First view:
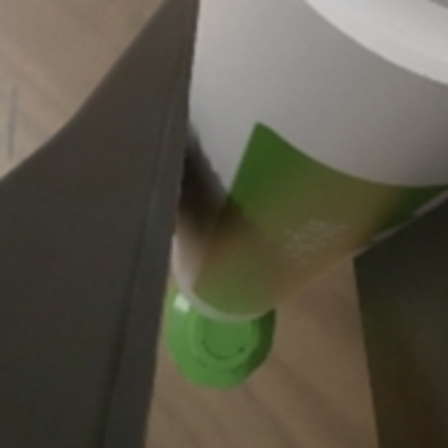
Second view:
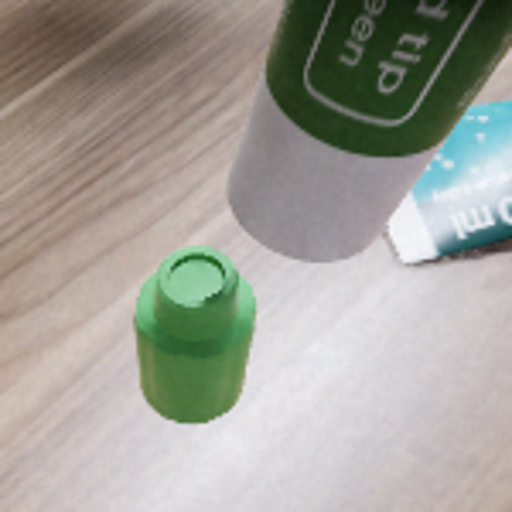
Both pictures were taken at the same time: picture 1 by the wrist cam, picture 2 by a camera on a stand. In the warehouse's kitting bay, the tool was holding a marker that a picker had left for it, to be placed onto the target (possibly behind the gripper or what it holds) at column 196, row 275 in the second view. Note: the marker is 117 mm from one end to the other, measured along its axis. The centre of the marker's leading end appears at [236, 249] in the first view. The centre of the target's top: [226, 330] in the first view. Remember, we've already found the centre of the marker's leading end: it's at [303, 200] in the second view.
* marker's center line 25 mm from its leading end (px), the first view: [257, 214]
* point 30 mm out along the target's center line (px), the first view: [247, 369]
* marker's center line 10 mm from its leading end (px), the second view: [343, 121]
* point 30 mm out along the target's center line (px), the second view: [208, 51]
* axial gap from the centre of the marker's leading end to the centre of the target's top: 12.5 mm
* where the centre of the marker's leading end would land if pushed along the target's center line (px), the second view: [285, 273]
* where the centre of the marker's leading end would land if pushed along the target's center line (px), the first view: [229, 245]
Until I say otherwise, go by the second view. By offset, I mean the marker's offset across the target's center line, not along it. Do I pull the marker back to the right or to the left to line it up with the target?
left
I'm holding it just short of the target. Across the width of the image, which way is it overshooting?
To the right.
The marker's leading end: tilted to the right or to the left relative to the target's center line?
left
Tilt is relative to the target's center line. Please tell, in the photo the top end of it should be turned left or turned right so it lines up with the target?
left
